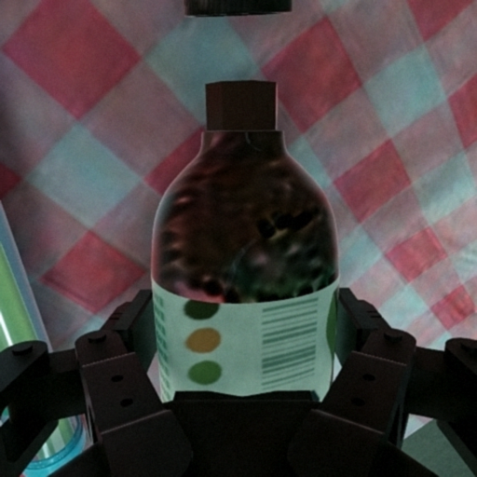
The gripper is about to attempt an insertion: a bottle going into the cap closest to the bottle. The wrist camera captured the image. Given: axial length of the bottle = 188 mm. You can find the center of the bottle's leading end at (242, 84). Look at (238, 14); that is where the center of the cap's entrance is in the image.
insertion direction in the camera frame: [-0.04, -0.87, -0.49]
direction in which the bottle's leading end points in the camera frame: [-0.02, -0.96, -0.28]
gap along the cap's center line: 19 mm
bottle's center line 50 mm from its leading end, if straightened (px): (246, 225)
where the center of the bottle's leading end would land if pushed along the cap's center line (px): (240, 15)

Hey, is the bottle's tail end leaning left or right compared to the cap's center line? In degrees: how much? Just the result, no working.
left, 1 degree

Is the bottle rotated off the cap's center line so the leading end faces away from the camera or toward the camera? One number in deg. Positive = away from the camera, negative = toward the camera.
13

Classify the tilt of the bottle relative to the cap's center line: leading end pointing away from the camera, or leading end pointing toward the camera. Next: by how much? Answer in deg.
away, 13 degrees
